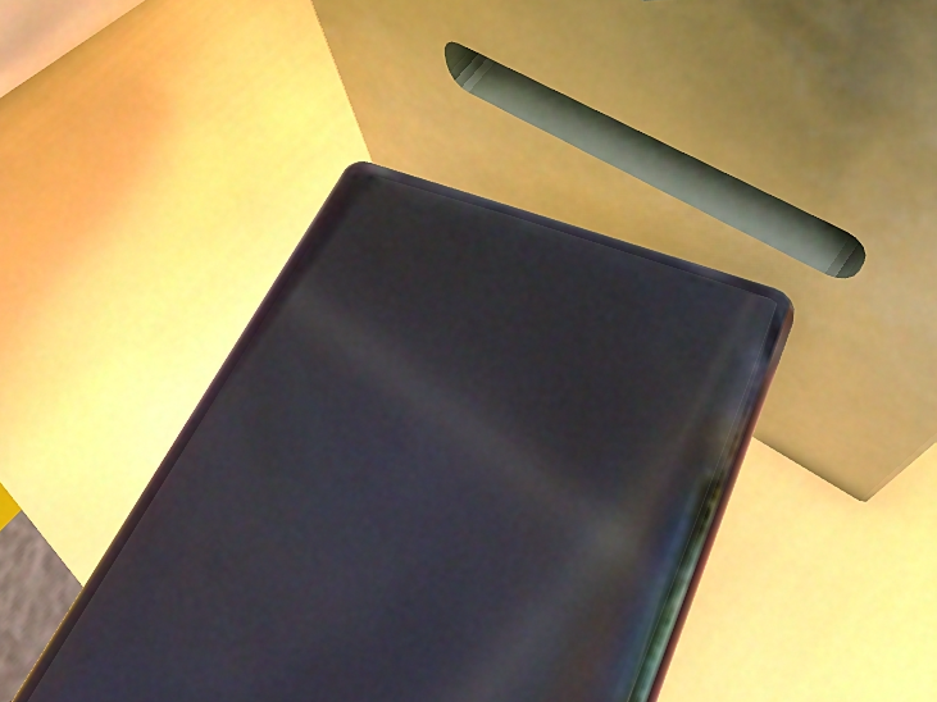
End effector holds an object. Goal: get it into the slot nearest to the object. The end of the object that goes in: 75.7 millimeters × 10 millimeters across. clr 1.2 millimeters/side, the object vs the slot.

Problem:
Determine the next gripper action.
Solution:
Swing the object's back end 11° left and 6° away from the camera, pivoting on its leading end. Move the object 2 mm right and 1 mm toward the camera. Then push it straight in.
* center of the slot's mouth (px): (632, 152)
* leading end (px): (557, 227)
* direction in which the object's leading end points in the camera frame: [0.44, -0.83, 0.34]
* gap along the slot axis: 18 mm
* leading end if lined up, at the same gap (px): (569, 232)
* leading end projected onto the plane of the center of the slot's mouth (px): (620, 148)
